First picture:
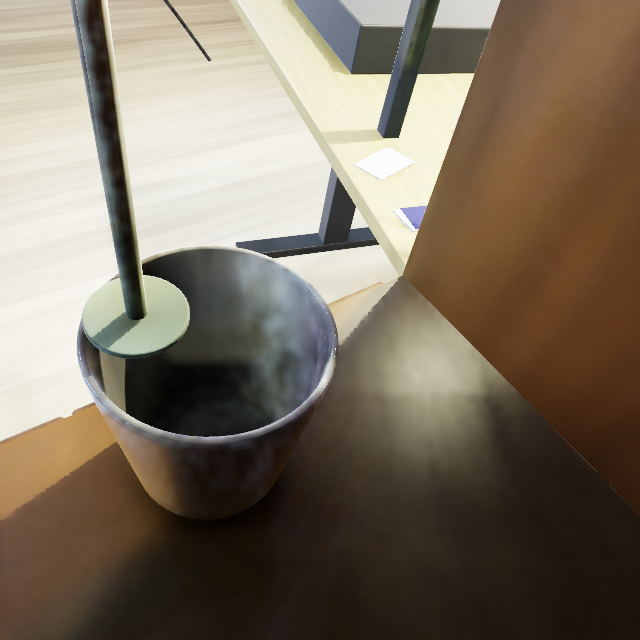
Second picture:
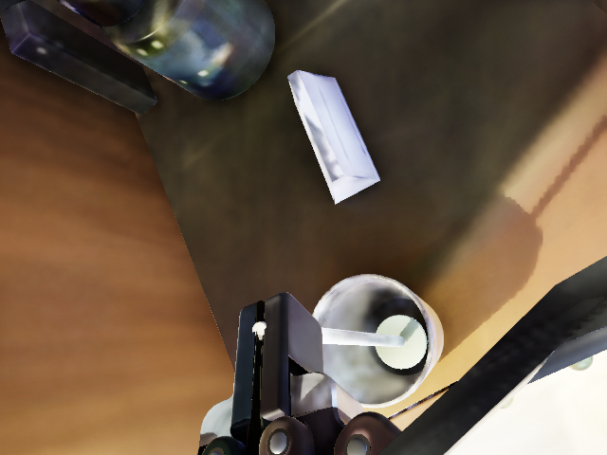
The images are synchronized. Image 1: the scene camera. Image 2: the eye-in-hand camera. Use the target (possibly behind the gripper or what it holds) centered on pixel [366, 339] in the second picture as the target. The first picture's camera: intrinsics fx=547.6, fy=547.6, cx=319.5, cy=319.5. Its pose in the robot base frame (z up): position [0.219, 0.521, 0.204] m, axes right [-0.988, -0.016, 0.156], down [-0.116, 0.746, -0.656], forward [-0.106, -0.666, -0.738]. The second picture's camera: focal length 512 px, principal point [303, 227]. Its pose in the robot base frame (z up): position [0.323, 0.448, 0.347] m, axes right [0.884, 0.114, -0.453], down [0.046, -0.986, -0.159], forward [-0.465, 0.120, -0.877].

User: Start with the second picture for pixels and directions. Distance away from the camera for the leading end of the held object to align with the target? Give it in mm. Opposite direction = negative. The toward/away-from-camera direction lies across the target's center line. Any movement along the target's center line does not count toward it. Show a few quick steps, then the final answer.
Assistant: The second picture: leading end at [400, 341], target at [366, 339]
The first picture: leading end at [137, 317], target at [213, 328]
Let g be the gap along the axis, d the offset away from the second picture's camera, and s the offset downward in the second picture
s ≈ 2.8 mm
In the second picture it looks -16.5 mm out along the axis: 0.34 g + 0.94 d - 0.01 s = -16.5
In the first picture it looks 2.6 mm out along the axis: 0.64 g + 0.09 d + 0.76 s = 2.6
Solving: g = 3.4 mm, d = -18.7 mm
Answer: 18.7
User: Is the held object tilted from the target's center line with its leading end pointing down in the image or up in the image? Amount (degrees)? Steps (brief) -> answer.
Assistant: Leading end at [400, 341]
50 mm back along its center line: [366, 338]
If it were straight, that would be at [365, 346]
The difference has a component of 7.0 px up in the image
At about 2.52 px/mm, that's 7.0 / 2.52 = 2.8 mm
Its rear end leans asin(2.8 / 50) = 3° that way, so its leading end points down in the image
Answer: Down, 3 degrees
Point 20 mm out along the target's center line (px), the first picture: [214, 274]
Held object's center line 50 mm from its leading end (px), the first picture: [110, 149]
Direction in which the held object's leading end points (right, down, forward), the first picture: [-0.16, 0.61, 0.77]
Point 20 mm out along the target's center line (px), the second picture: [352, 340]
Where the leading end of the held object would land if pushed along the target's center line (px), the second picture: [402, 341]
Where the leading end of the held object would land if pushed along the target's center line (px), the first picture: [138, 325]
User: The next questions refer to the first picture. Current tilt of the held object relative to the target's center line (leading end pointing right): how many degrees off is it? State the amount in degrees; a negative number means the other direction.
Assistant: 0
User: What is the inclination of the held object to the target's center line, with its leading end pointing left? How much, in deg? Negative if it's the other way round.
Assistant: 0
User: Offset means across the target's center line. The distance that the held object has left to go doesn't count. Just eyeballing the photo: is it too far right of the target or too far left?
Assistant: It's too far left.
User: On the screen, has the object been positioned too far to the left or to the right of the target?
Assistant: It has been positioned too far to the left.
